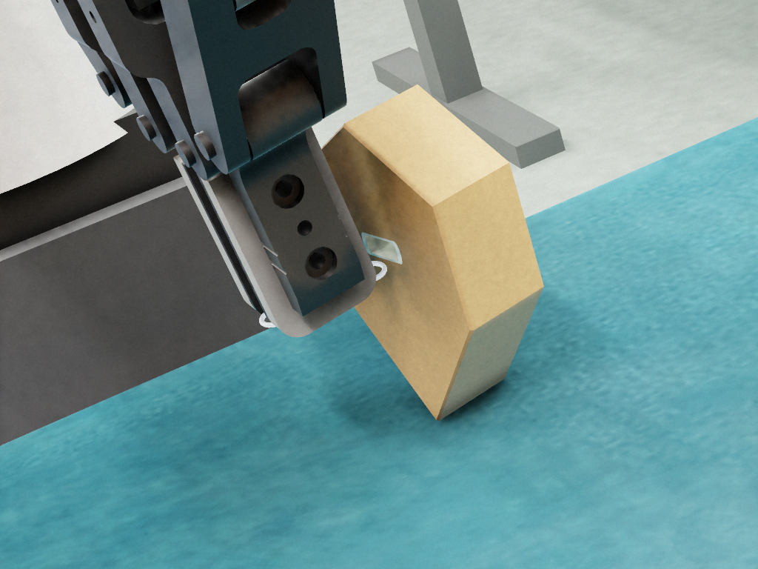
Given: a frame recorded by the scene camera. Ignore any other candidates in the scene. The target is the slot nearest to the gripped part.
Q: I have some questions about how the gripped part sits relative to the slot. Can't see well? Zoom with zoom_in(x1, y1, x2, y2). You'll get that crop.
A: zoom_in(310, 220, 420, 330)
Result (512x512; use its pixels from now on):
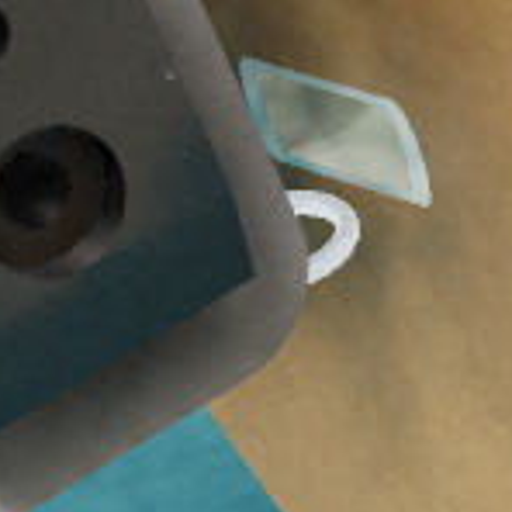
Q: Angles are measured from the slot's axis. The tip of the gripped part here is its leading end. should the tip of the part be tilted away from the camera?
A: yes
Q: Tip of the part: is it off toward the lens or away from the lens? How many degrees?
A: Toward the lens, 10°
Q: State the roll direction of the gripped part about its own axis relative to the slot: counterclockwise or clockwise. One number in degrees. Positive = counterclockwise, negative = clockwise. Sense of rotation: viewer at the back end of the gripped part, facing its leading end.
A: -6
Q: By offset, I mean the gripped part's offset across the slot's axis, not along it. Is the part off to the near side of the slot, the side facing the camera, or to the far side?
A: far
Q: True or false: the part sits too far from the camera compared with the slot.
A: True
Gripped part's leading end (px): [349, 207]
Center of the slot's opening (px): [334, 130]
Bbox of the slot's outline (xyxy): [257, 72, 412, 190]
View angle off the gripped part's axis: 73°
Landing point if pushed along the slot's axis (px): [363, 199]
